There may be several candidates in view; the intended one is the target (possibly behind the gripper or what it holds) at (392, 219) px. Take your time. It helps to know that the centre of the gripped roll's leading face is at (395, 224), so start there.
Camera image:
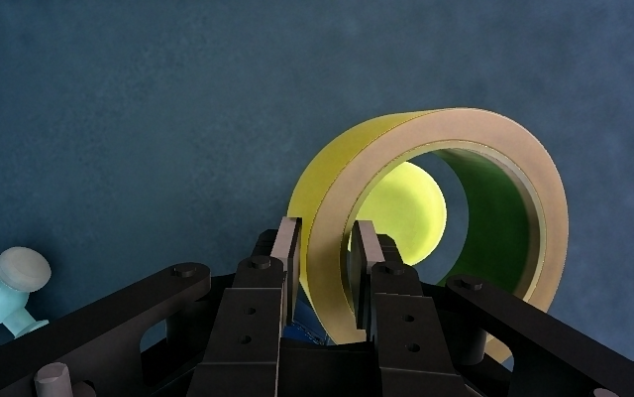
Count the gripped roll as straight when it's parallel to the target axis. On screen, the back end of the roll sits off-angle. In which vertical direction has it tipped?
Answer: Down

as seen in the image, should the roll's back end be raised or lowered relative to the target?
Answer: it should be raised.

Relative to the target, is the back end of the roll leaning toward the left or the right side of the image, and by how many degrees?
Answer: Toward the right side, 19 degrees

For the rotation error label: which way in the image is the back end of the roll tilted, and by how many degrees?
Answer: Right, 19°

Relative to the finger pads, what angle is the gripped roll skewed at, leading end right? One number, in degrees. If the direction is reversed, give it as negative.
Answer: -13

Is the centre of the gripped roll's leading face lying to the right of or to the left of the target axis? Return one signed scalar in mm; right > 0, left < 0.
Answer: 0.4

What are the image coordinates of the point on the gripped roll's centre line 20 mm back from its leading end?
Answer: (413, 233)

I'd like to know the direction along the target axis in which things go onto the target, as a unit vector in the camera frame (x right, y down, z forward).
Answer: [0.12, -0.05, 0.99]

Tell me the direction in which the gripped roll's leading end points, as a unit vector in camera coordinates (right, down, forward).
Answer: [-0.21, -0.15, 0.97]

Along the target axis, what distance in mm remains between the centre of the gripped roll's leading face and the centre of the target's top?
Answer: Unclear from nearly end-on: about 17 to 41 mm. A side view would settle it.

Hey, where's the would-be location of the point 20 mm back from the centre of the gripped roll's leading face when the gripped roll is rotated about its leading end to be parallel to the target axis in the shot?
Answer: (398, 229)

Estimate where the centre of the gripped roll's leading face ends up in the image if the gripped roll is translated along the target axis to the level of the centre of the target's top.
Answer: (393, 219)

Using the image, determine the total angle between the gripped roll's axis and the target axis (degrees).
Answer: 20
